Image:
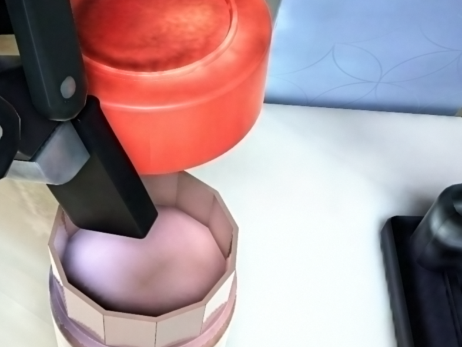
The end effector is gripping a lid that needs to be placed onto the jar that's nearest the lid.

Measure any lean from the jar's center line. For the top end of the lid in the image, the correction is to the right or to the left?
right
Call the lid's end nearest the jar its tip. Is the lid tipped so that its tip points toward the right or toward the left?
Its tip points toward the right.
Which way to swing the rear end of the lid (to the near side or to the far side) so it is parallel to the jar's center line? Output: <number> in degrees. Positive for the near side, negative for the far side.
-1
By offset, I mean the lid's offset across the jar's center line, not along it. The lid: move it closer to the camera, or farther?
Closer
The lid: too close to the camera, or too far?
Too far
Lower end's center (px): (147, 83)
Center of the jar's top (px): (144, 235)
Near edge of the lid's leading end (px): (145, 175)
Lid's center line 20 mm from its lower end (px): (146, 15)
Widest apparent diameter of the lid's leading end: 233 px
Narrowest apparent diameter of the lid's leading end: 167 px
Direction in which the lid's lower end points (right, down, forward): [0.00, 0.57, 0.82]
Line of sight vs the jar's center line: 34°
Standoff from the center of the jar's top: 30.8 mm
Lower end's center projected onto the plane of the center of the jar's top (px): (145, 166)
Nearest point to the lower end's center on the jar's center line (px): (147, 157)
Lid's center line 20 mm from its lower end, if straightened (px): (149, 14)
